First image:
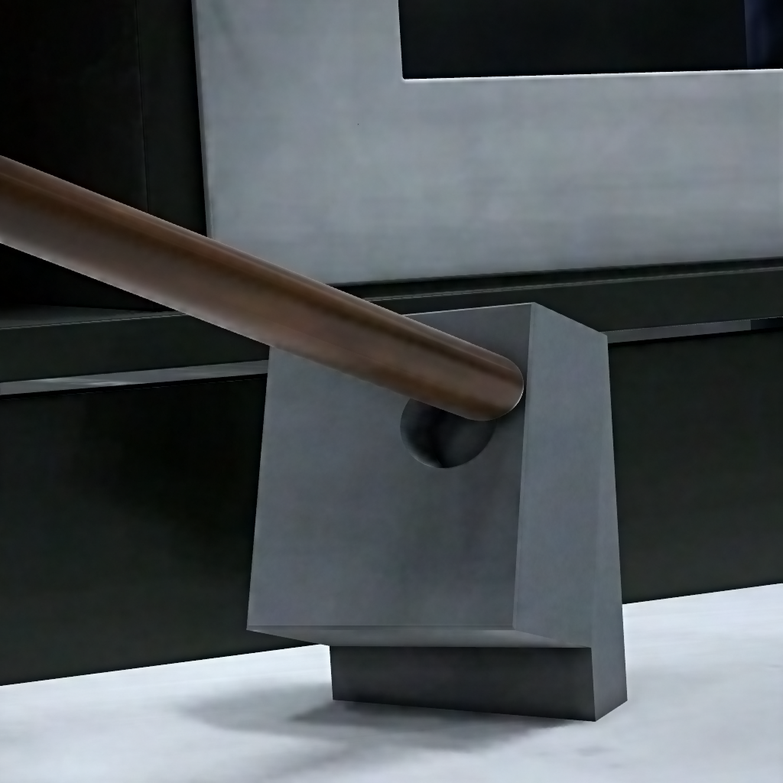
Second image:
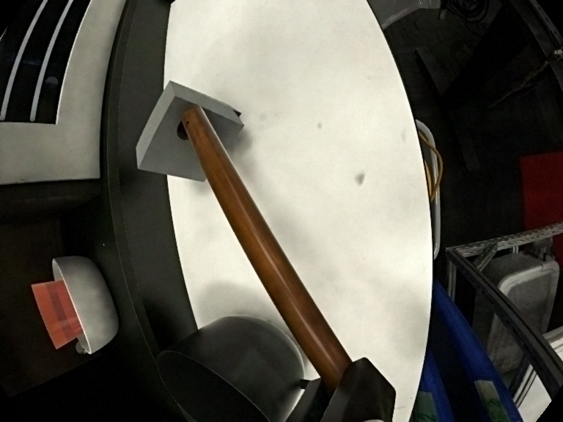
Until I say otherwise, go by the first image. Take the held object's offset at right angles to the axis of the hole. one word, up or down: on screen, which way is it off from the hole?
up
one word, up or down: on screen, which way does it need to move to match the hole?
down
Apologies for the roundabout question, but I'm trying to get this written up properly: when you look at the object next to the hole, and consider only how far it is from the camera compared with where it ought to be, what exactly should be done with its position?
Move it farther from the camera
